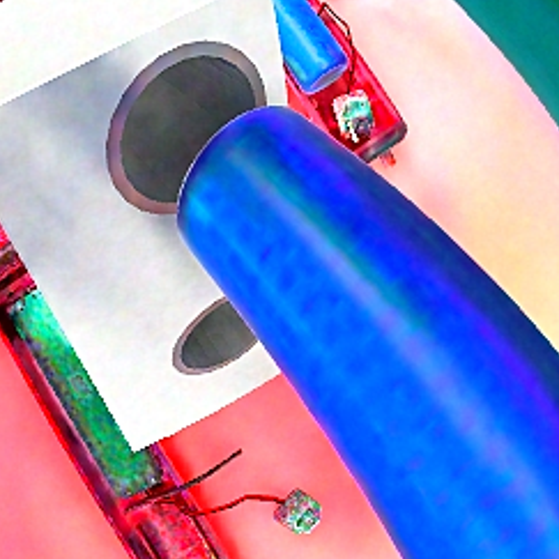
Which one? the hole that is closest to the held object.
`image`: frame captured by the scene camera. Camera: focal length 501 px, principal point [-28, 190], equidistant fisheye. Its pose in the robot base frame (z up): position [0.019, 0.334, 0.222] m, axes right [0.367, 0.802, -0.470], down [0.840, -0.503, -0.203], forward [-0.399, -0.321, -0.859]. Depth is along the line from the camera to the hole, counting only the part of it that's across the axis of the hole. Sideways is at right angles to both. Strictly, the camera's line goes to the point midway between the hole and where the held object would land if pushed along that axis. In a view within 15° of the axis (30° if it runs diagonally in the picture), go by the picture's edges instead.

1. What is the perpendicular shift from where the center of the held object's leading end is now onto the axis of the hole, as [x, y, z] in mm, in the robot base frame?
[0.1, 0.2, -0.2]
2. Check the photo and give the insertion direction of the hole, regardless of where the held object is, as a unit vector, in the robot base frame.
[-0.83, -0.14, -0.54]
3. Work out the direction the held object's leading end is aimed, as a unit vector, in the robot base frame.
[-0.88, -0.16, -0.45]
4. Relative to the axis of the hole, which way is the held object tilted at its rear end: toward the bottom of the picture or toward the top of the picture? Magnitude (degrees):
down, 0.4°
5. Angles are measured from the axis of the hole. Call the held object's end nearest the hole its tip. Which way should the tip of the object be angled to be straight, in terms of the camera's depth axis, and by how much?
Away from the camera, 6.1°
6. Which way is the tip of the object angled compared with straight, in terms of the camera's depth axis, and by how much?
Toward the camera, 6.1°
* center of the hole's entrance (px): [193, 134]
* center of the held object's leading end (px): [240, 177]
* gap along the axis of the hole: 14 mm
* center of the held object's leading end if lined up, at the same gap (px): [241, 177]
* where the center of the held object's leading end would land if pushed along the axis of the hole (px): [191, 134]
